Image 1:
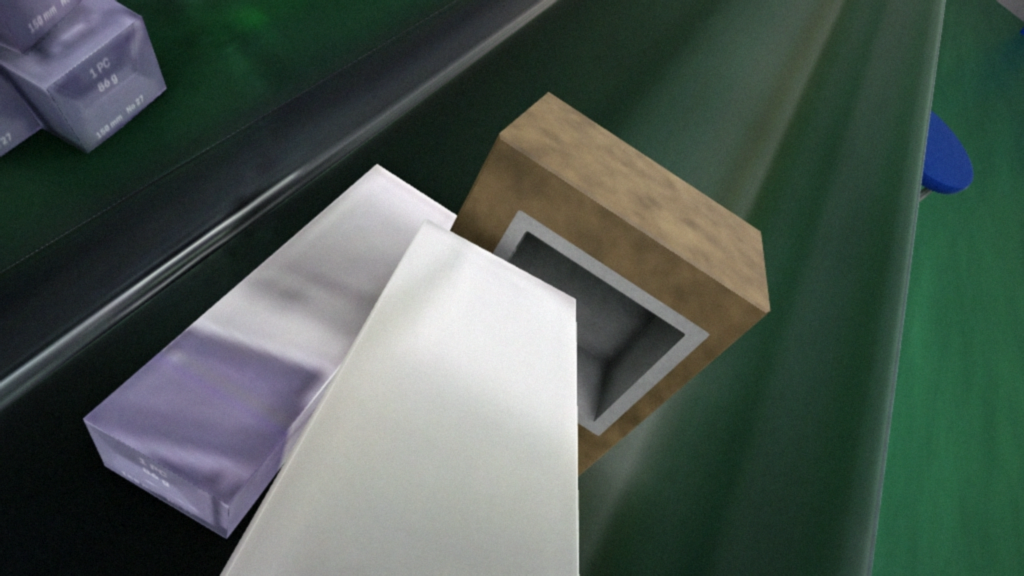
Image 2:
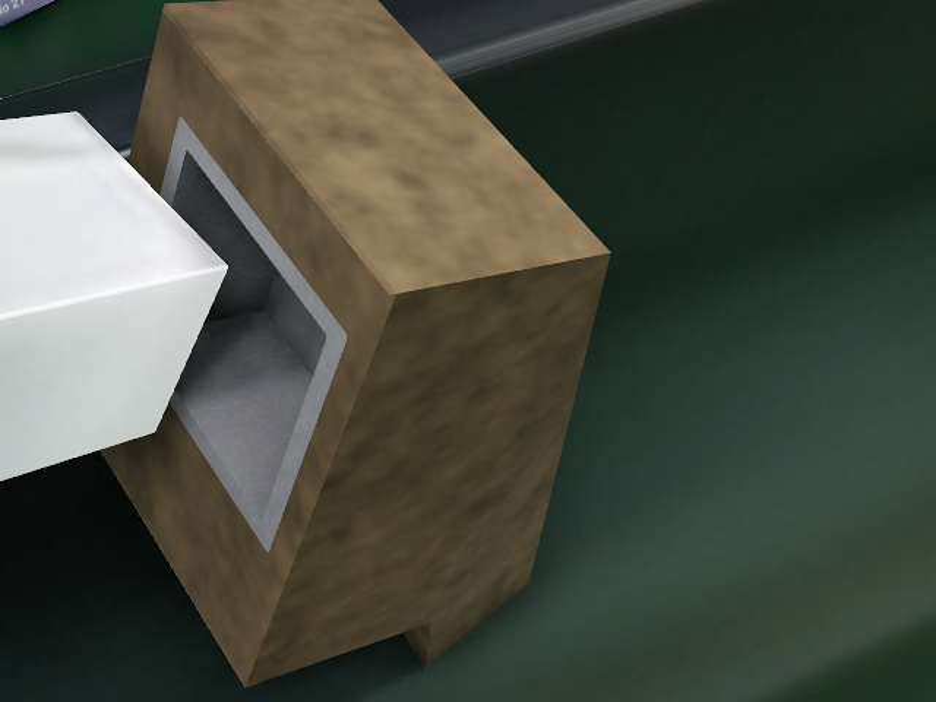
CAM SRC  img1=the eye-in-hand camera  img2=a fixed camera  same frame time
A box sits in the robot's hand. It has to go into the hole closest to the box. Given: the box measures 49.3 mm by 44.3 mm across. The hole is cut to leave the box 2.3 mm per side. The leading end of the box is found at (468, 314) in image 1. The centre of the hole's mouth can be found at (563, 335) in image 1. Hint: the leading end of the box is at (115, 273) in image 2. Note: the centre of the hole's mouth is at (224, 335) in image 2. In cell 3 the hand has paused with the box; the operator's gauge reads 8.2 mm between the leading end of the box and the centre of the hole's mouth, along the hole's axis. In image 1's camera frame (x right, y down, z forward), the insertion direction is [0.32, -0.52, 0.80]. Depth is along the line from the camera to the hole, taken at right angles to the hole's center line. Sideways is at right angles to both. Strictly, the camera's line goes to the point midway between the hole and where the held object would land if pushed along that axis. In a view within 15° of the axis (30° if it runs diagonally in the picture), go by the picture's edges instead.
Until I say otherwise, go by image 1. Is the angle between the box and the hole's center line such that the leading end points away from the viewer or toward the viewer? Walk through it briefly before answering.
If it were straight, the box would be seen about 42° from end-on
It's seen about 36° from end-on
Its back end leans 42 - 36 = 6° toward the viewer, so its leading end points away from the viewer
Answer: away
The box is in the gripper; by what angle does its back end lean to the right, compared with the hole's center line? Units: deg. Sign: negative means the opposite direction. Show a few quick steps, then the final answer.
Leading end at (468, 314)
50 mm back along its center line: (431, 439)
If it were straight, that would be at (384, 435)
The difference has a component of 44.1 px to the right
At about 4.4 px/mm, that's 44.1 / 4.4 = 10.0 mm
Its back end leans asin(10.0 / 50) = 12° that way, so its leading end points to the left
Answer: 12
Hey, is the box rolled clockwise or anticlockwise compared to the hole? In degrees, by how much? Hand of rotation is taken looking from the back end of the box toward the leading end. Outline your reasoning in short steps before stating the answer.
Across its leading end, its midline runs from (394, 276) to (538, 349)
Matched to the hole, that would run from (394, 277) to (538, 348)
So it's rolled about 1° clockwise
Answer: clockwise, 1 deg
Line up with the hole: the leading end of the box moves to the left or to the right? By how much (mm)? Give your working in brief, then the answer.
Leading end at (468, 314), hole at (563, 335)
Gap along the axis ≈ 8.2 mm
Pushed straight in, it lands at (478, 299)
Its miss has a component of 91.4 px to the left
Scale that way ≈ 3.2 px/mm
Offset = 91.4 / 3.2 = 28.6 mm
Answer: right, 28.6 mm
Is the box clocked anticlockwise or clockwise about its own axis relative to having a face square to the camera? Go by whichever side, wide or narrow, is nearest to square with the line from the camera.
clockwise
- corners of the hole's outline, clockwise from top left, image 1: (526, 230), (686, 334), (593, 422), (459, 335)
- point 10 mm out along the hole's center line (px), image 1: (554, 355)
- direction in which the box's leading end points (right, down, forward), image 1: [0.10, -0.52, 0.85]
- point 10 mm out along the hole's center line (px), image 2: (177, 344)
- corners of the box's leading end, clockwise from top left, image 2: (76, 110), (228, 266), (154, 433), (16, 279)
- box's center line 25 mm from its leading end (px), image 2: (11, 295)
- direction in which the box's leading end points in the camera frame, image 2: [0.61, -0.20, 0.76]
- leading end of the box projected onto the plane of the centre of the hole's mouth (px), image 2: (152, 267)
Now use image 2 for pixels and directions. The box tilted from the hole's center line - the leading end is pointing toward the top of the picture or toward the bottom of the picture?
up
